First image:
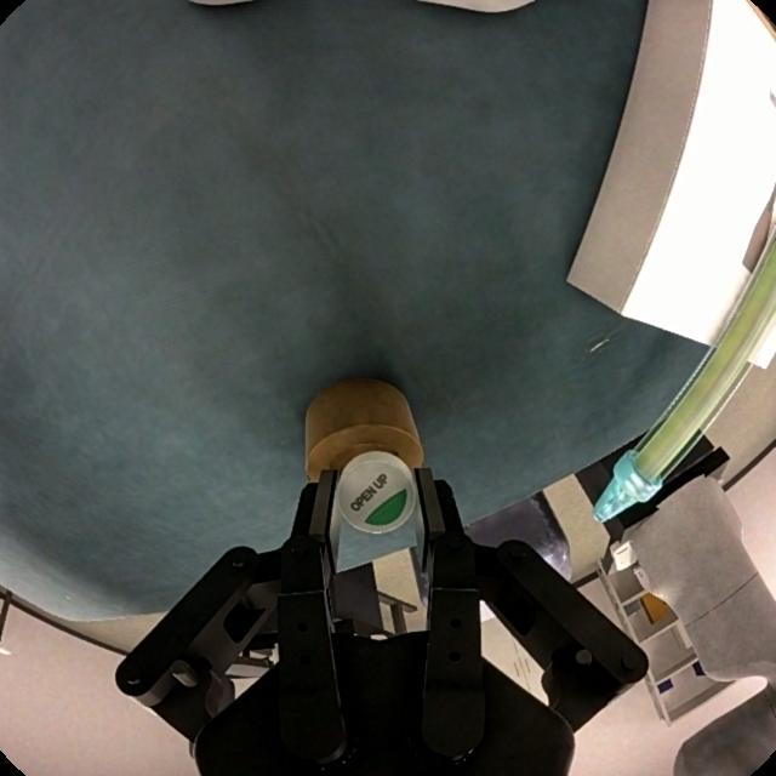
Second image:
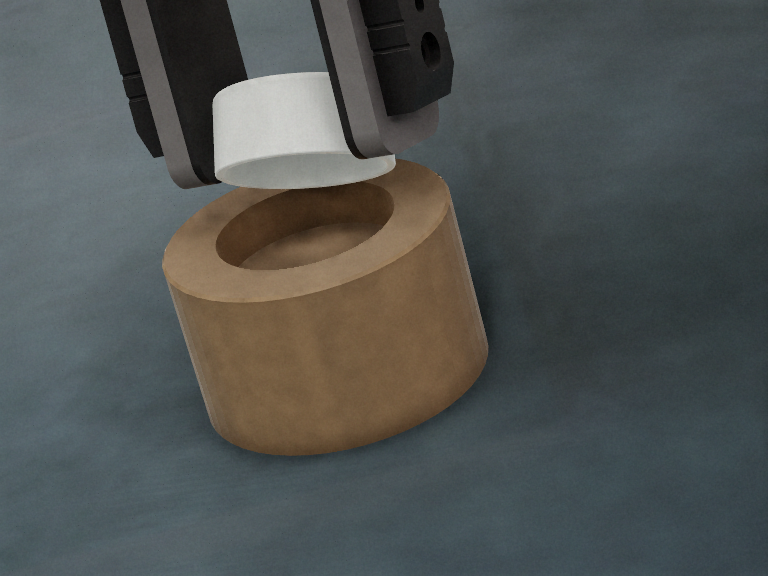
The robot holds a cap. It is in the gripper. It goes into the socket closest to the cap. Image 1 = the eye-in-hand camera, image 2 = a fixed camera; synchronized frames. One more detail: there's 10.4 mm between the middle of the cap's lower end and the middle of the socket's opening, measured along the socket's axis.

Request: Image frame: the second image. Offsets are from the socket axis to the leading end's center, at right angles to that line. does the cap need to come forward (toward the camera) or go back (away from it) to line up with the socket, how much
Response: back, 1.9 mm
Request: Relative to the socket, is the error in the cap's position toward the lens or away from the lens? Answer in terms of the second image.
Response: Toward the lens
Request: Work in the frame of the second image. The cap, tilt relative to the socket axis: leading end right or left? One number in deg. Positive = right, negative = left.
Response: -12.0
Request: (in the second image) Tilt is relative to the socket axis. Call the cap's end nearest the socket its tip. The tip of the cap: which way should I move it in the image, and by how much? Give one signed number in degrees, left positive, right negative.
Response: -12.0°
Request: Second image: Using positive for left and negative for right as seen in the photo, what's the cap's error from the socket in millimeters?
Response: -2.6 mm
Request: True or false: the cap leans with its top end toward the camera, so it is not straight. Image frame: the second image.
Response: False
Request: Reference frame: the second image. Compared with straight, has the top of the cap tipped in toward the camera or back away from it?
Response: It has tipped 35.1 degrees back away from the camera.
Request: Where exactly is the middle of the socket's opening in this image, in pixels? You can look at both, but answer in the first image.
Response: (365, 468)
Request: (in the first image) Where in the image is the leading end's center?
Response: (376, 487)
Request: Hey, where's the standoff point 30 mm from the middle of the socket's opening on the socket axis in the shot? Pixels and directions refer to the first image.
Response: (375, 527)
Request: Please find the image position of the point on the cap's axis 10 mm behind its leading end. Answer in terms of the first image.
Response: (376, 494)
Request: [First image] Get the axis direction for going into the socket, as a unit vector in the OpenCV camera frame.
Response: [-0.16, -0.61, 0.78]
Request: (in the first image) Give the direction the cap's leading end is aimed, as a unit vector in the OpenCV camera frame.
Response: [-0.02, -0.03, 1.00]
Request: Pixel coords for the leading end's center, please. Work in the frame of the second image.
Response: (305, 171)
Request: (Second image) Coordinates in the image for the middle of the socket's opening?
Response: (304, 224)
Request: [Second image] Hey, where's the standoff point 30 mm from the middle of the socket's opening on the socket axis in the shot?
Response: (260, 68)
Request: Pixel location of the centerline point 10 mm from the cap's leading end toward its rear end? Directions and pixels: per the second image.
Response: (301, 114)
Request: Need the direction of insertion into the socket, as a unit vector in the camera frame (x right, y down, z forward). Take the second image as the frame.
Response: [0.23, 0.86, 0.44]
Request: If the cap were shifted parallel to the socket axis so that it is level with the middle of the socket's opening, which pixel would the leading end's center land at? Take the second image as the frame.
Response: (320, 224)
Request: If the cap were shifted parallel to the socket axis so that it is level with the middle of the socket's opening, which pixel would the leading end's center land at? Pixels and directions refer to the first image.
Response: (373, 468)
